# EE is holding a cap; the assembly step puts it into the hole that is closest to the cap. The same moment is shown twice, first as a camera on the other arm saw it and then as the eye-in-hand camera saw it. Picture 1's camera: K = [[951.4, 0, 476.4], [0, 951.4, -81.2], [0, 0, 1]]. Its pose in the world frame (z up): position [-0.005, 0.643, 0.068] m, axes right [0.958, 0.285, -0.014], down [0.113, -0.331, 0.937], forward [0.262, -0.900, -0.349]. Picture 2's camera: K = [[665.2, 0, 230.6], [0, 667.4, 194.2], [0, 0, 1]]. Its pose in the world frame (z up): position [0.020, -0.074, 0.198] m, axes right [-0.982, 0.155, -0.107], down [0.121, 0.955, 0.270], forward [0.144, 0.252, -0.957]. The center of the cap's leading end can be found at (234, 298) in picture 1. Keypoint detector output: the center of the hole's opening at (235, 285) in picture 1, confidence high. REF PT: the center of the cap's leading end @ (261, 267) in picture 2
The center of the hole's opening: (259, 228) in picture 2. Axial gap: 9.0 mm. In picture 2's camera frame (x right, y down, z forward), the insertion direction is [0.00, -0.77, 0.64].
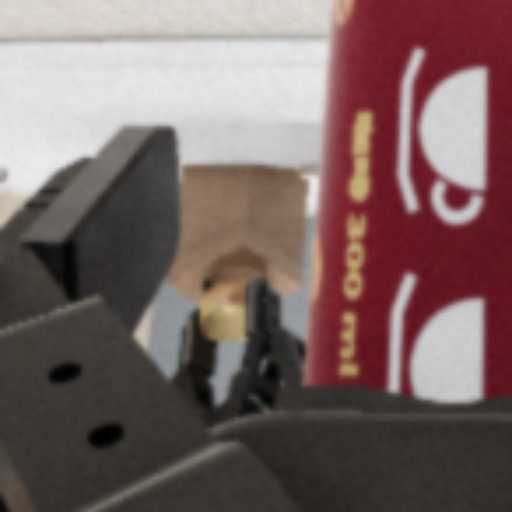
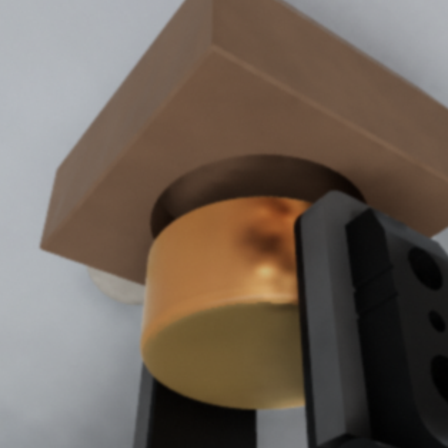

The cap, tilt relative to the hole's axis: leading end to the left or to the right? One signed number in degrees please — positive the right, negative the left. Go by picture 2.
1
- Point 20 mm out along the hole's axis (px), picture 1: (233, 313)
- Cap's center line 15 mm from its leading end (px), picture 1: (233, 319)
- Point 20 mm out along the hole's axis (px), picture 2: (262, 323)
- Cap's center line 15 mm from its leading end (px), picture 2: (262, 343)
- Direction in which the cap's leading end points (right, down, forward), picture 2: [0.02, -0.76, 0.65]
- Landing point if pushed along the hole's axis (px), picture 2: (259, 227)
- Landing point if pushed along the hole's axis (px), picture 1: (235, 285)

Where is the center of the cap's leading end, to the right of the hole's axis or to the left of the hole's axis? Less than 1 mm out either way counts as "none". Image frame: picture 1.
none
